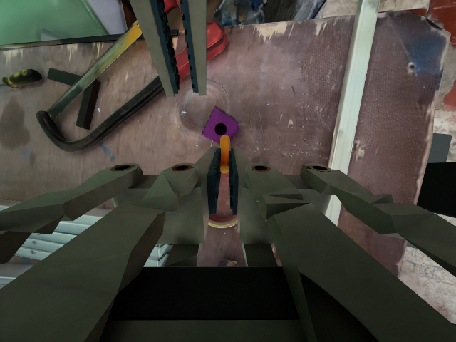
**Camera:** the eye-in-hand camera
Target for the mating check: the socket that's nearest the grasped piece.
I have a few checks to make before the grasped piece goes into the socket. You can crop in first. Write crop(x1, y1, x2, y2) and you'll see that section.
crop(160, 70, 260, 170)
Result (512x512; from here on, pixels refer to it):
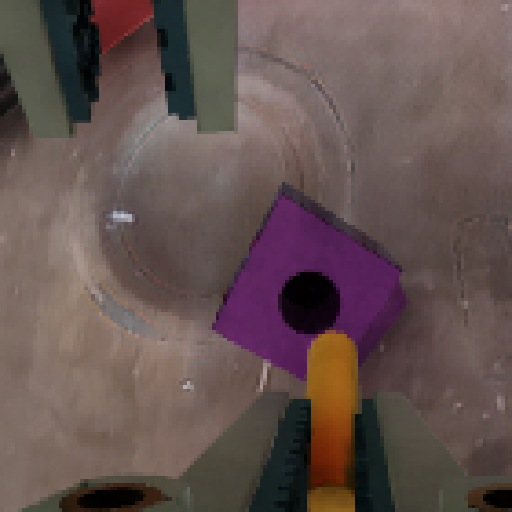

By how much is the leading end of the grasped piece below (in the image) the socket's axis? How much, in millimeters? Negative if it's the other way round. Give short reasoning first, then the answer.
Leading end at x=333, y=346, socket at x=310, y=303
Gap along the axis ≈ 17.4 mm
Pushed straight in, it lands at x=328, y=324
Its miss has a component of 21.0 px down in the image
Scale that way ≈ 4.88 px/mm
Offset = 21.0 / 4.88 = 4.3 mm
=> +4.3

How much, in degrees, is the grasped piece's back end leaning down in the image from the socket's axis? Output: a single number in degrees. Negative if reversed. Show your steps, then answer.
Leading end at x=333, y=346
30 mm back along its center line: x=331, y=446
If it were straight, that would be at x=344, y=401
The difference has a component of 47.5 px down in the image
At about 6.14 px/mm, that's 47.5 / 6.14 = 7.7 mm
Its back end leans asin(7.7 / 30) = 15° that way, so its leading end points up in the image
=> +15

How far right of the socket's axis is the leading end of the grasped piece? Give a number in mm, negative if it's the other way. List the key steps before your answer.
Leading end at x=333, y=346, socket at x=310, y=303
Gap along the axis ≈ 17.4 mm
Pushed straight in, it lands at x=328, y=324
Its miss has a component of 18.1 px right
Scale that way ≈ 4.83 px/mm
Offset = 18.1 / 4.83 = 3.7 mm
=> +3.7

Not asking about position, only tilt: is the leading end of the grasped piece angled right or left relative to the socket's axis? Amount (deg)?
4 degrees right

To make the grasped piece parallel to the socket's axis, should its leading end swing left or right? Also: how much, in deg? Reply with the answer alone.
4 degrees left

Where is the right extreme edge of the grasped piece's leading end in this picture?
x=354, y=347

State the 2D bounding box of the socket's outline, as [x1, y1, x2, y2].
[278, 271, 341, 334]

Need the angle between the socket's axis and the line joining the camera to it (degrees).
12

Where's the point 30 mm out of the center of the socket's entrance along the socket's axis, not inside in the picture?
x=314, y=342

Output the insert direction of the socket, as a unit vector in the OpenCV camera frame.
[-0.07, -0.49, 0.87]

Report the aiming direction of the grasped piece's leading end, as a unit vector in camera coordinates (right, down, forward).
[-0.01, -0.70, 0.71]

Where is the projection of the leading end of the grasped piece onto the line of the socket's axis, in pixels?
x=312, y=324
